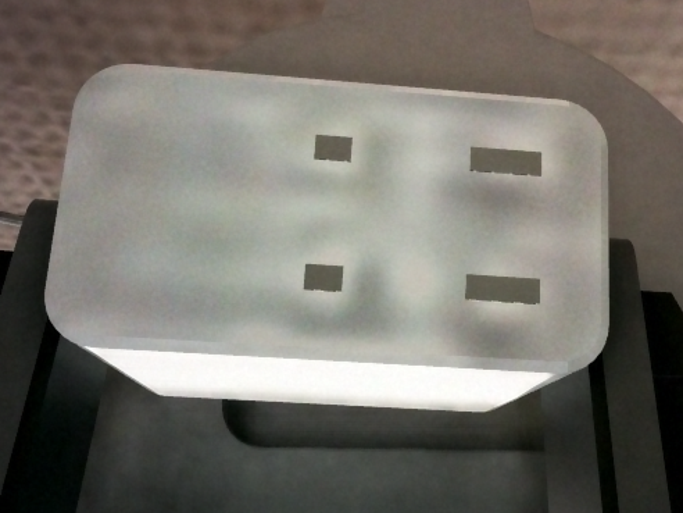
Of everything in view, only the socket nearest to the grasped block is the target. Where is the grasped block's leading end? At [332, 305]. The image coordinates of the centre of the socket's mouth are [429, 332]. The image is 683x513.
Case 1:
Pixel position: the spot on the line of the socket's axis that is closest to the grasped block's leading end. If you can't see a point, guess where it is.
[434, 322]
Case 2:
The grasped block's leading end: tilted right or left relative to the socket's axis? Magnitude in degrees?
Left, 1 degree
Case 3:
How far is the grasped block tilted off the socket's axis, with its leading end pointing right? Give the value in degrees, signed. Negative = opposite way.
-1
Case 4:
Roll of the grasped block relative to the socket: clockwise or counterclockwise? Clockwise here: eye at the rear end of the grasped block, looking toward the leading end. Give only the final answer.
Clockwise
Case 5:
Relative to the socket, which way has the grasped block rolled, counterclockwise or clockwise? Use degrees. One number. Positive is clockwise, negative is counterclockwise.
+2
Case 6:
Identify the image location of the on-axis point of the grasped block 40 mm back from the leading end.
[339, 237]
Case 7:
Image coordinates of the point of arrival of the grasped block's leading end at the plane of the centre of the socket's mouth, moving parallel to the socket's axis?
[331, 316]
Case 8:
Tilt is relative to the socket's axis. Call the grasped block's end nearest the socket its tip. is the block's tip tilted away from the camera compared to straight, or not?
yes
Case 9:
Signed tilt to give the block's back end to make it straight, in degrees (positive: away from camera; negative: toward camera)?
+6°
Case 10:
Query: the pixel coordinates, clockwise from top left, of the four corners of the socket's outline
[236, 218], [615, 232], [631, 452], [218, 446]
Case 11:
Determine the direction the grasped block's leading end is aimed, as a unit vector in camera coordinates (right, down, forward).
[-0.12, 0.28, 0.95]
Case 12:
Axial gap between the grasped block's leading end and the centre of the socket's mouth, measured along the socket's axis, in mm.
5.8 mm
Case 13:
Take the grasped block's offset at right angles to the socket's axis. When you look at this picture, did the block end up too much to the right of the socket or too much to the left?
left
